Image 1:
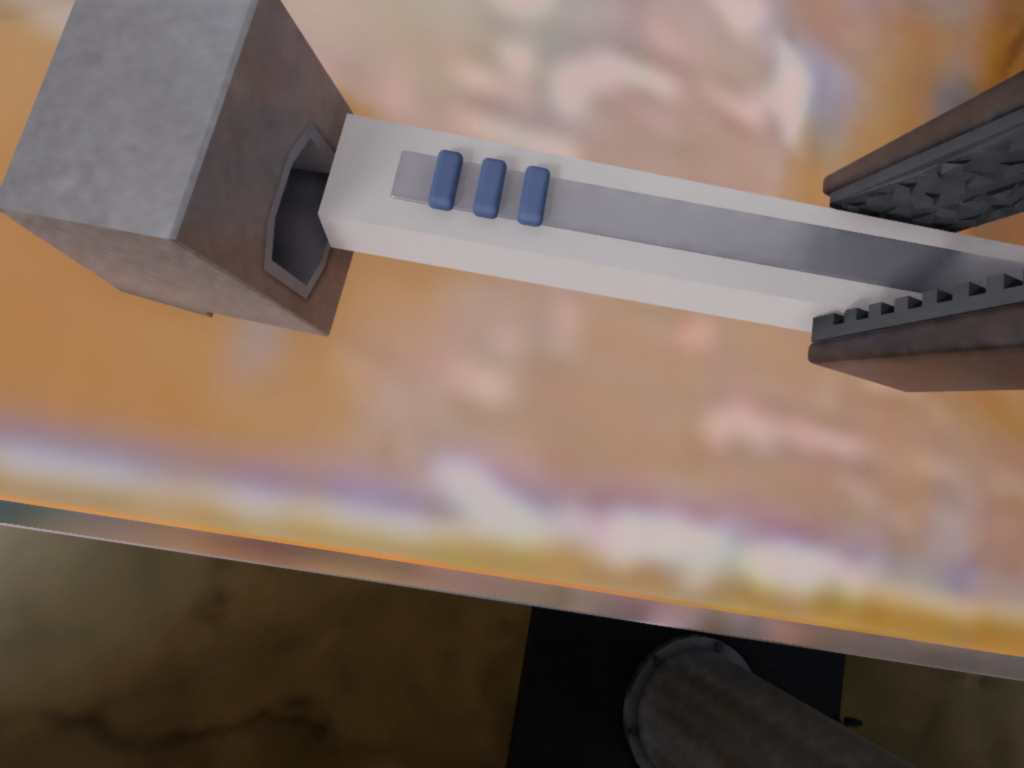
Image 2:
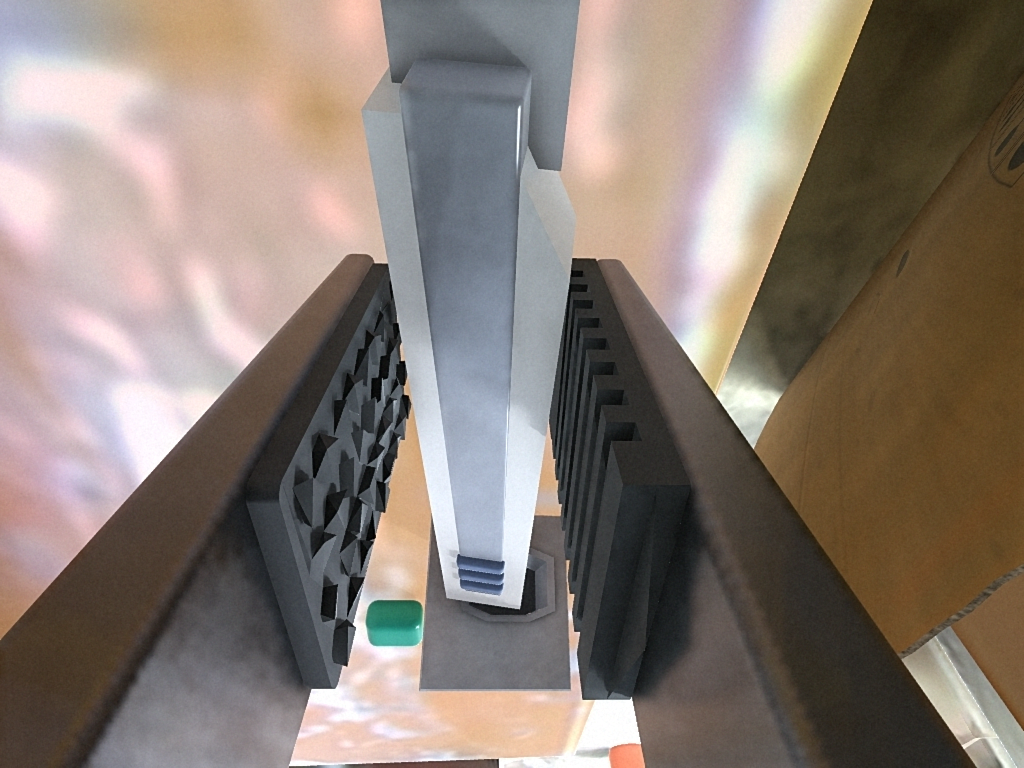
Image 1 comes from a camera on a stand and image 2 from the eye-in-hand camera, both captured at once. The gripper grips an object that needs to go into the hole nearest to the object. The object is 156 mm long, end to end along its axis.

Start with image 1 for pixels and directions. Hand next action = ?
Tilt the object's rear end 12° toward the viewer, pivoting on its leading end. Move the object 6 mm toward the bottom of the picture and 2 mm toward the viewer. Then push it straight in.
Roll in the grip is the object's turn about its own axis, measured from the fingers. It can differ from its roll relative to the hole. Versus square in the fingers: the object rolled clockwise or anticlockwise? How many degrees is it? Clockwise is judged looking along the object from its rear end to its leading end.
Clockwise, 8°
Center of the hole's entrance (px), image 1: (308, 214)
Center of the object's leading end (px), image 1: (338, 181)
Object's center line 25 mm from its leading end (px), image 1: (488, 208)
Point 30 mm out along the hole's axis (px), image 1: (480, 243)
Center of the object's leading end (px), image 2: (486, 583)
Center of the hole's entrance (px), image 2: (508, 582)
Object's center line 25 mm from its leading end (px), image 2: (485, 549)
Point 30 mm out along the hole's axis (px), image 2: (521, 569)
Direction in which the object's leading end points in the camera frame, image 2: [-0.03, 0.61, 0.79]
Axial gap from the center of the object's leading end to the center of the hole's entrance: 4 mm
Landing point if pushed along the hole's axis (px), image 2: (485, 585)
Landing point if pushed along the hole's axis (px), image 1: (316, 178)
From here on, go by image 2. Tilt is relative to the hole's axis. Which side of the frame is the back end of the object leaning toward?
Left
